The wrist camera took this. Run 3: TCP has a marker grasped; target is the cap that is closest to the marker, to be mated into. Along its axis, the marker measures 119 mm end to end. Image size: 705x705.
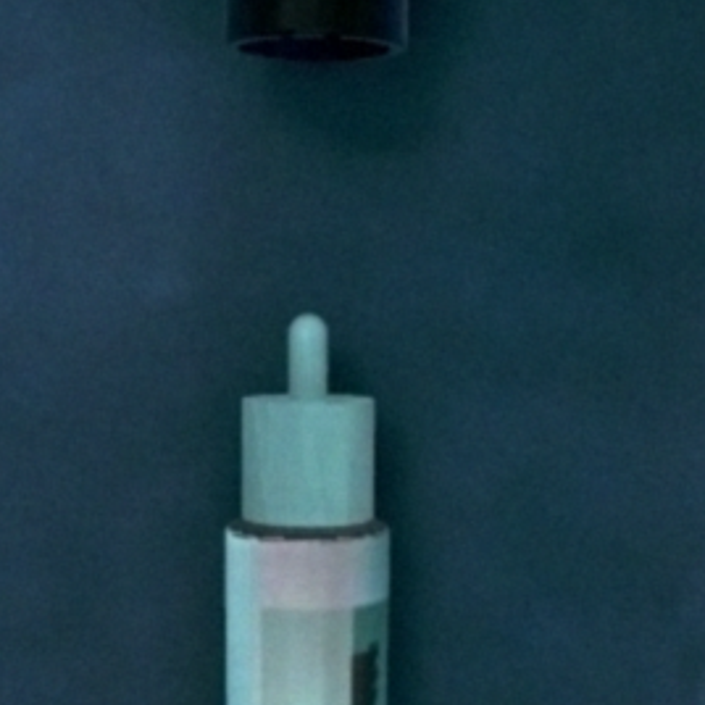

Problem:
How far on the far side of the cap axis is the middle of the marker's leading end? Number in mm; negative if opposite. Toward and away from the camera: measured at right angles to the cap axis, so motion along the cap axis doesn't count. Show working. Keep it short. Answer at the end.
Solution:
Leading end at [308, 313], cap at [315, 49]
Gap along the axis ≈ 22.9 mm
Pushed straight in, it lands at [311, 51]
Its miss has a component of 2.5 px further from the camera
Scale that way ≈ 1.66 px/mm
Offset = 2.5 / 1.66 = 1.5 mm
Answer: +1.5
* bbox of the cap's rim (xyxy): [237, 36, 392, 60]
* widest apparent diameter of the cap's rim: 156 px
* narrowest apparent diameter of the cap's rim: 23 px
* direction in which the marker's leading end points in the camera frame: [0.00, -0.97, -0.25]
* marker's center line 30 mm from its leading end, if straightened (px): [305, 626]
